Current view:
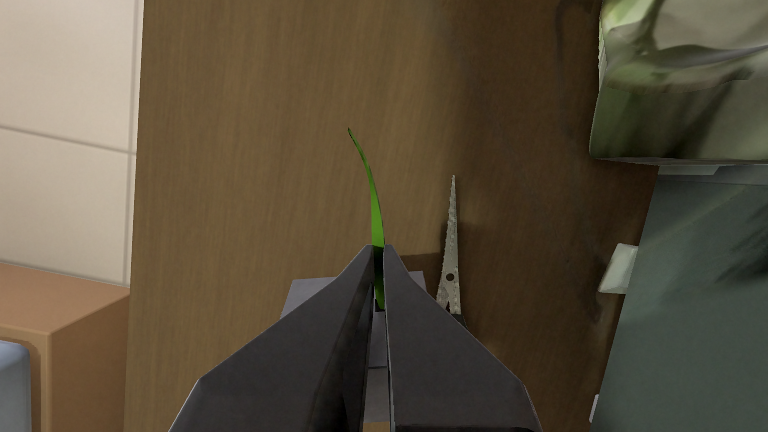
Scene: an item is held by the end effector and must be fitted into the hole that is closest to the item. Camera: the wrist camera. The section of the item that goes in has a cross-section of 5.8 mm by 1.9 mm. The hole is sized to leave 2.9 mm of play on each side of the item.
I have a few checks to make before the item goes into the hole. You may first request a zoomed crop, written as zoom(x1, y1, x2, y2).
zoom(330, 250, 440, 360)
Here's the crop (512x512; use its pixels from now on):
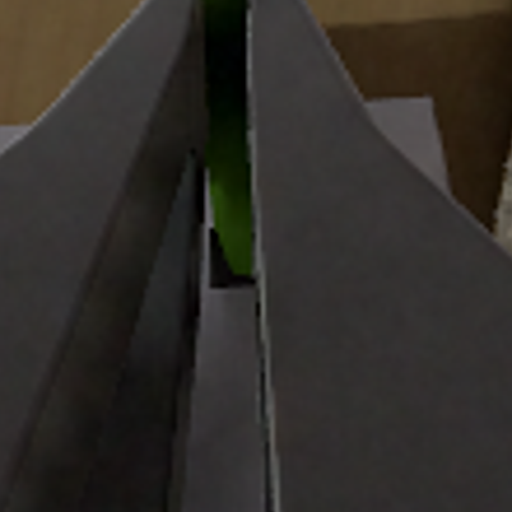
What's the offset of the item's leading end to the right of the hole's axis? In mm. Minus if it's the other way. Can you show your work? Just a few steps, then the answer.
Leading end at (245, 266), hole at (266, 253)
Gap along the axis ≈ 2.1 mm
Pushed straight in, it lands at (246, 281)
Its miss has a component of 22.0 px to the left
Scale that way ≈ 10.02 px/mm
Offset = 22.0 / 10.02 = 2.2 mm
Final answer: -2.2
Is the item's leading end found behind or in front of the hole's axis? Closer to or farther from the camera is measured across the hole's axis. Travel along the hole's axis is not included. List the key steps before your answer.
Leading end at (245, 266), hole at (266, 253)
Gap along the axis ≈ 2.1 mm
Pushed straight in, it lands at (246, 281)
Its miss has a component of 25.1 px toward the viewer
Scale that way ≈ 8.05 px/mm
Offset = 25.1 / 8.05 = 3.1 mm
Final answer: In front
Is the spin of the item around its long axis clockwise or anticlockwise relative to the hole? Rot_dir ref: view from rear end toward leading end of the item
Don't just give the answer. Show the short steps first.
Across its leading end, its midline runs from (231, 265) to (258, 267)
Matched to the hole, that would run from (231, 267) to (258, 266)
So it's rolled about 10° clockwise
Final answer: Clockwise
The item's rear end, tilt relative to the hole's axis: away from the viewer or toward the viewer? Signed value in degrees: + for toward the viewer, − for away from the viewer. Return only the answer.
1
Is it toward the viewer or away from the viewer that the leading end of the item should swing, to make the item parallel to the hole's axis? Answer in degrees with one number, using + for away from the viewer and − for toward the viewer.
-1
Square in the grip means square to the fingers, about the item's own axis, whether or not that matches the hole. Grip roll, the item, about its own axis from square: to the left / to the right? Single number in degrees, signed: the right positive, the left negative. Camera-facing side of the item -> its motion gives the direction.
-7
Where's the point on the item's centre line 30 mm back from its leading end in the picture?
(223, 35)
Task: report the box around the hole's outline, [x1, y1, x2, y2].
[208, 220, 326, 289]
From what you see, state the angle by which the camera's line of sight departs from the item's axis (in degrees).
39 degrees
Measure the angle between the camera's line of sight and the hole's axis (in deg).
41 degrees
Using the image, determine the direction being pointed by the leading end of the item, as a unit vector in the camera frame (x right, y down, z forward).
[0.06, 0.84, 0.55]
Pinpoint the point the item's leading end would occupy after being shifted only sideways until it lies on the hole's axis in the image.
(264, 239)
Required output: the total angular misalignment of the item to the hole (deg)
1 degree
